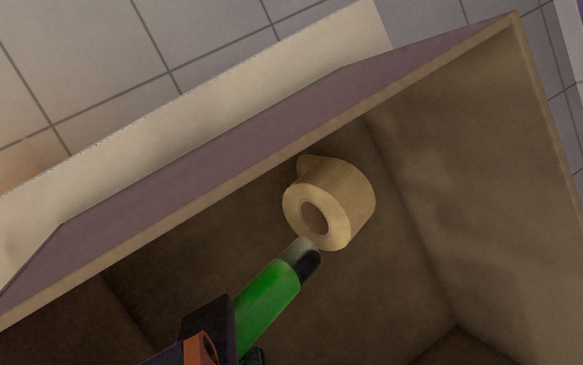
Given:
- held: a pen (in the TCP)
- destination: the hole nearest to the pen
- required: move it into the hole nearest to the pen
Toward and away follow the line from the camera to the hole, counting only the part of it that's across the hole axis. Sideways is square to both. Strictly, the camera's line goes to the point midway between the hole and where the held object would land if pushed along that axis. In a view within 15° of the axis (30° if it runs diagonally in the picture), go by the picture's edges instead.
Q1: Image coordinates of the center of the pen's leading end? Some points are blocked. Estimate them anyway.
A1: [310, 249]
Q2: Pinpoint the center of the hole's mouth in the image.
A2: [314, 218]
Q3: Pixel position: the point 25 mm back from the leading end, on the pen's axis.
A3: [280, 281]
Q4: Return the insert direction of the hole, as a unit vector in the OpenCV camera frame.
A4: [0.58, -0.51, 0.63]
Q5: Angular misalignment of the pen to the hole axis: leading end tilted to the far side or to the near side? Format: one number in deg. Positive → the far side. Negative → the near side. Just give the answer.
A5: -0.8
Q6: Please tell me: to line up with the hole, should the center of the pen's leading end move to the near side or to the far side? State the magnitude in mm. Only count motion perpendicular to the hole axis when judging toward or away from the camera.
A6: 3 mm to the near side
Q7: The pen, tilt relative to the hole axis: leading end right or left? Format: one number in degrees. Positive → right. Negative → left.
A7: 1.0
